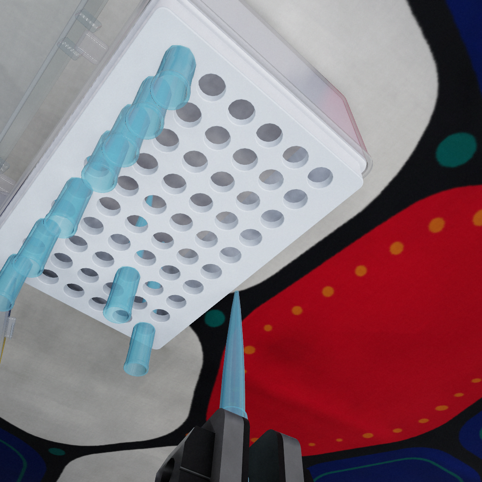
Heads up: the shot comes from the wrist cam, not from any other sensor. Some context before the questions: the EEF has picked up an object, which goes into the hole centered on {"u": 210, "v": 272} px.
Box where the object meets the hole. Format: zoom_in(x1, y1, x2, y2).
zoom_in(170, 240, 300, 370)
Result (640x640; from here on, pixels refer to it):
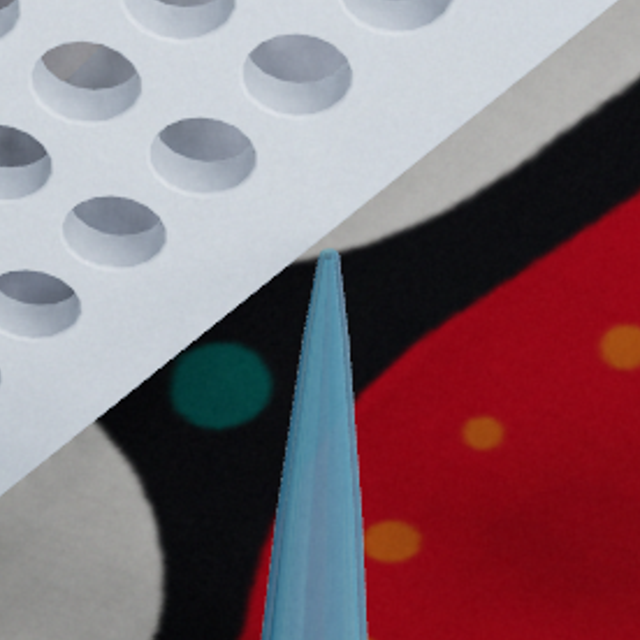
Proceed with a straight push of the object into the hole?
No. Tilt the object's tail end 6 degrees away from the viewer, pivoting on its leading end. Move the object 9.7 mm to the left and 5.7 mm toward the viewer. Then push it straight in.
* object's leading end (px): (329, 256)
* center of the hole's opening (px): (202, 158)
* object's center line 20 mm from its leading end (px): (321, 451)
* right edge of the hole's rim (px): (254, 161)
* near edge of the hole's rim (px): (204, 119)
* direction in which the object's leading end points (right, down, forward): [0.02, -0.55, 0.83]
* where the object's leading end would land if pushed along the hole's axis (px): (330, 222)
